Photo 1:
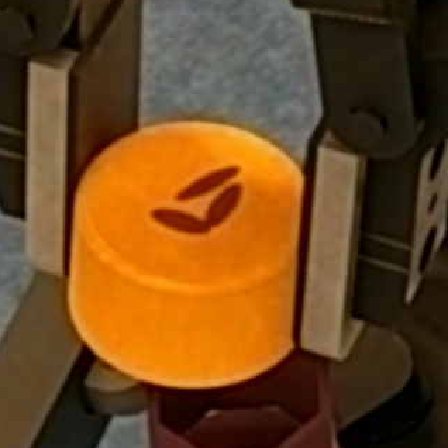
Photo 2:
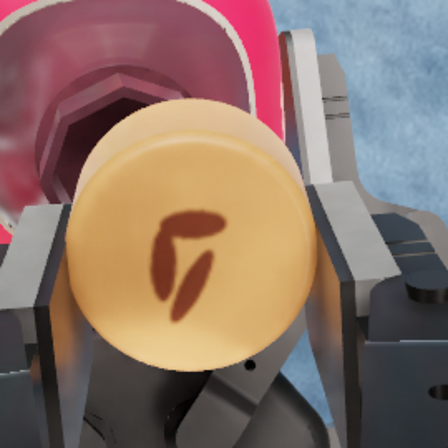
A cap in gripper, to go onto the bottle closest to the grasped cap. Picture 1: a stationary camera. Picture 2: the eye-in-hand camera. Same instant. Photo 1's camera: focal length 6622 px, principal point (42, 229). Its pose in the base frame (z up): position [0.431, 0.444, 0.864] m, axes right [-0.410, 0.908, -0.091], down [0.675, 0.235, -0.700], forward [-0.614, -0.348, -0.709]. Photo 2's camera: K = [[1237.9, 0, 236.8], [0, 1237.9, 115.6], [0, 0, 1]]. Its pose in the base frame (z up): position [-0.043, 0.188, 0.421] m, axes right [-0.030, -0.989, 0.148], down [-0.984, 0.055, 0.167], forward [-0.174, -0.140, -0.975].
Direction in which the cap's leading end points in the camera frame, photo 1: [-0.03, 0.70, 0.71]
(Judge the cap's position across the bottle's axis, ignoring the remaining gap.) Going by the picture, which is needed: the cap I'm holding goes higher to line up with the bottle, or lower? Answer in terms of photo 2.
higher
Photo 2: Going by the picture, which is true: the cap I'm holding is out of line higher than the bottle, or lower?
lower
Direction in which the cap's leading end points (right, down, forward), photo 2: [-0.04, -0.22, 0.98]
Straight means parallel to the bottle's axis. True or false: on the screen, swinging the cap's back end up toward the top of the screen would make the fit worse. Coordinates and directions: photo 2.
False
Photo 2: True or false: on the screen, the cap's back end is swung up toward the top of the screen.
False
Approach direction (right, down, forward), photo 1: [0.09, 0.70, 0.71]
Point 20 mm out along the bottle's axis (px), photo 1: (227, 283)
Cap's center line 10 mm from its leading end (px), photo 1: (192, 246)
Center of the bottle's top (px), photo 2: (130, 175)
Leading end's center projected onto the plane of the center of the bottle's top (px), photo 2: (181, 191)
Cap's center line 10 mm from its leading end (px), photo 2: (191, 235)
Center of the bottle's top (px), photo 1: (238, 393)
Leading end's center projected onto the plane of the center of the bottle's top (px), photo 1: (196, 364)
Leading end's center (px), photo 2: (190, 211)
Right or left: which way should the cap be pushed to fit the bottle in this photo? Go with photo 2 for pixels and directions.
It should be pushed to the left.
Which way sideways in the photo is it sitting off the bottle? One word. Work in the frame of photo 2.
right
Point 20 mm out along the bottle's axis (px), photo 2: (140, 210)
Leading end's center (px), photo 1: (189, 301)
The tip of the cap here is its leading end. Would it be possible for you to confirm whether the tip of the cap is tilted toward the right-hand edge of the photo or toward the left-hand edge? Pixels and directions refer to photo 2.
It is tilted toward the right-hand edge.
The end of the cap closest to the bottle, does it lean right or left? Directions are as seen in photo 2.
It leans right.
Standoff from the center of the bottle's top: 11.6 mm
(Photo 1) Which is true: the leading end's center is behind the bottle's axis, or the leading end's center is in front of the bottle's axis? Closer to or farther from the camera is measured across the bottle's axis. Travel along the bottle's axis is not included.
Behind
